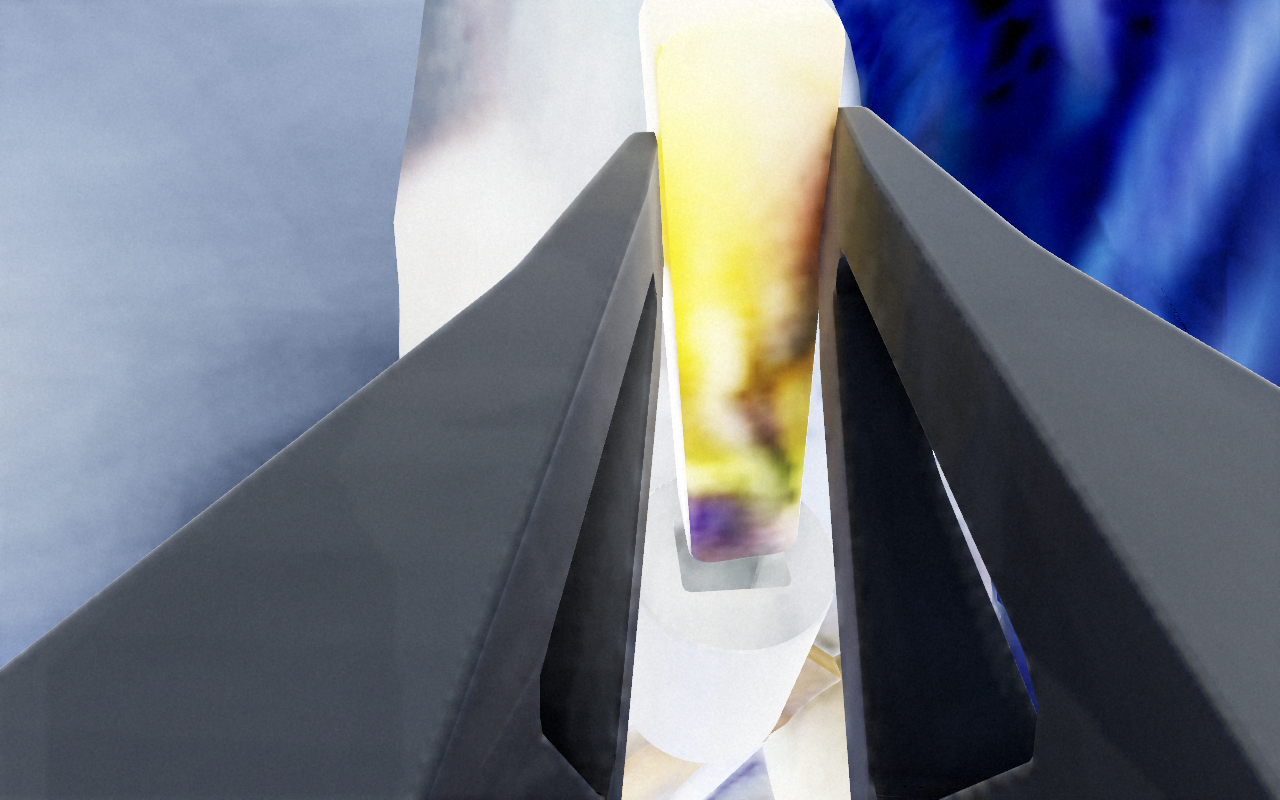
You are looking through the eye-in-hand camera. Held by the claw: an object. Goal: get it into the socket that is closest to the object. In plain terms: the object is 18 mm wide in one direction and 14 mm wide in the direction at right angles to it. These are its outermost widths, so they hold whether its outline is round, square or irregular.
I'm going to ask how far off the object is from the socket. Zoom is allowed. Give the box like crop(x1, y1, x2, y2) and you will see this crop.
crop(460, 120, 980, 640)
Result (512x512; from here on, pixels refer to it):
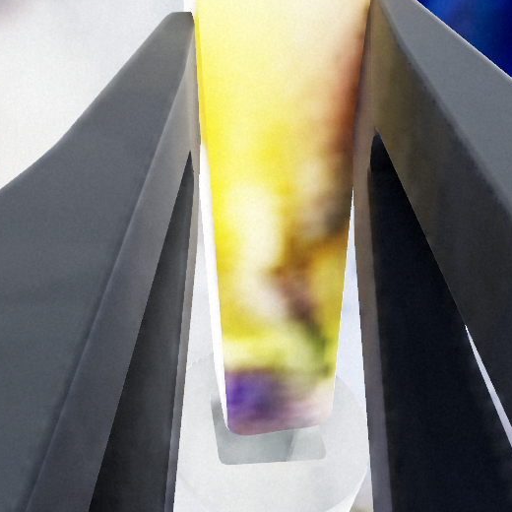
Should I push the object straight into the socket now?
Not yet. Tilt the object's rear end 8° right, pivoting on its leading end. Move the object 2 mm away from the camera. Then guide it straight in.
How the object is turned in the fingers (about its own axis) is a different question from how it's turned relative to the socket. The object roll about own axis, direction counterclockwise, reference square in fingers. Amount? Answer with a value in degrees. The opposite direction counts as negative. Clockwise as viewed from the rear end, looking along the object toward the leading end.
11
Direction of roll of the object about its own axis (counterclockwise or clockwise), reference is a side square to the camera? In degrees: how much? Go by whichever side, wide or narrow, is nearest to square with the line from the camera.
Counterclockwise, 11°
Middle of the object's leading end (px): (271, 401)
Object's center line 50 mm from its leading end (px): (272, 171)
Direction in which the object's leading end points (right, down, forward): [0.09, 0.71, 0.70]
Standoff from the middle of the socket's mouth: 11 mm
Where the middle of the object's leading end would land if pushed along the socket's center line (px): (263, 434)
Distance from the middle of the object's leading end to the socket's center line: 2 mm
